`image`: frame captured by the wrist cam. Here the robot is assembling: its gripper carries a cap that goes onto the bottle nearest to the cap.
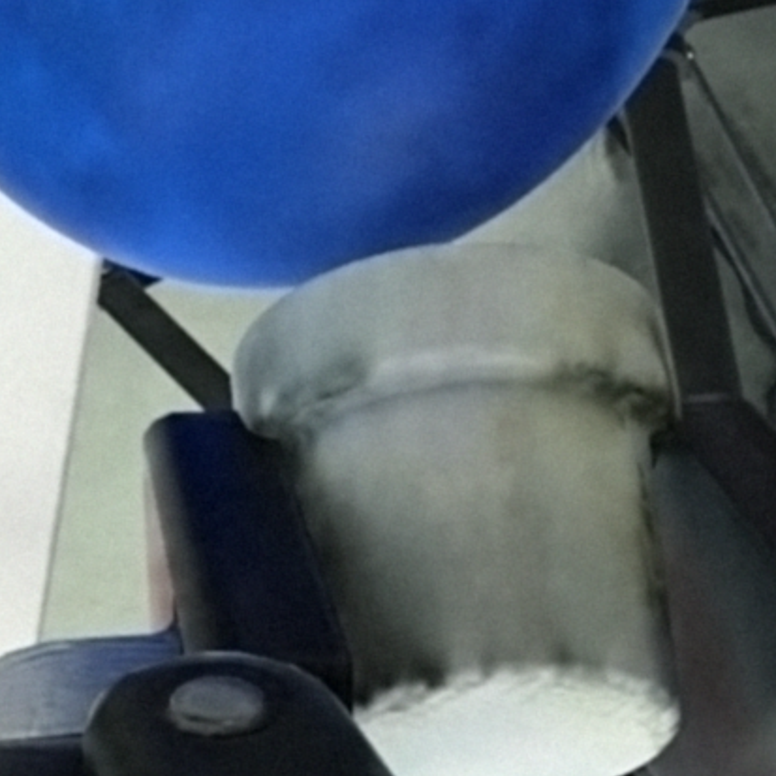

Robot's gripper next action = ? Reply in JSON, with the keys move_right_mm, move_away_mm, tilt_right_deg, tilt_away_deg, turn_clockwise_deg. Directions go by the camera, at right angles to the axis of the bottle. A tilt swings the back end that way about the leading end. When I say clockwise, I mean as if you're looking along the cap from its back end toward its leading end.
{"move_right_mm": -5.1, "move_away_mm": 0.1, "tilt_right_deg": 0, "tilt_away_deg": -1, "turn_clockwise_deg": 0}
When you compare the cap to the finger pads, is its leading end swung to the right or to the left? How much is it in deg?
1° right
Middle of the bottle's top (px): x=340, y=225
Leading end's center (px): x=443, y=351
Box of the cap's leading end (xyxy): [230, 239, 661, 449]
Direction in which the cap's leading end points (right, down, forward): [0.01, -0.84, 0.55]
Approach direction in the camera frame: [0.01, -0.83, 0.56]
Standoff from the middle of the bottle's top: 0.98 cm
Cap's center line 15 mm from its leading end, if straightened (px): x=475, y=578
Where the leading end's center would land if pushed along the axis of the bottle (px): x=424, y=214
